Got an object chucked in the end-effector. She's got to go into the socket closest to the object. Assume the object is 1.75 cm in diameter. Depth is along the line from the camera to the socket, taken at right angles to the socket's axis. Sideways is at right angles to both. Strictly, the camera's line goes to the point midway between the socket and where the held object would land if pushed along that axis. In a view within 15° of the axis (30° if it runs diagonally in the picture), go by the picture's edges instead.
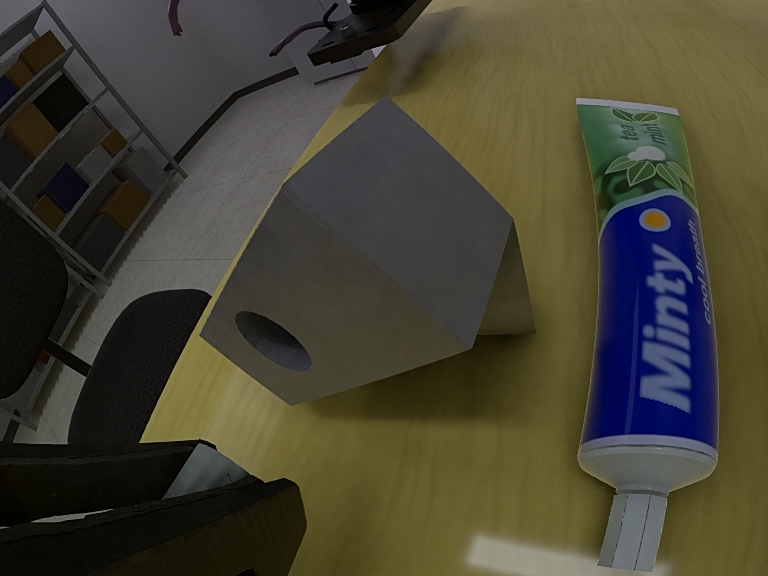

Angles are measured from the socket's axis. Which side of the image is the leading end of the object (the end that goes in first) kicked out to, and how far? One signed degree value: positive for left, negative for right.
-4°
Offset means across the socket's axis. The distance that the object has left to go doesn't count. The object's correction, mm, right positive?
-8.4 mm
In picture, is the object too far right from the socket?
Yes
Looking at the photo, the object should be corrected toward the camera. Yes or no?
No
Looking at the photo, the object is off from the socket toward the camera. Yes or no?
Yes
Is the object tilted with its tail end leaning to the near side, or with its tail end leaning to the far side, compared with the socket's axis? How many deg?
Near side, 5 degrees
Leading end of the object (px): (238, 472)
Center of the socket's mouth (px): (272, 343)
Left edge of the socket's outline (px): (235, 316)
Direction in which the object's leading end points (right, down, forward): [0.43, -0.60, 0.68]
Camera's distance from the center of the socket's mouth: 9.0 cm
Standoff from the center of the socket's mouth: 28.9 mm
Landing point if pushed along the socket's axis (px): (313, 351)
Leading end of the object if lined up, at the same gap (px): (199, 450)
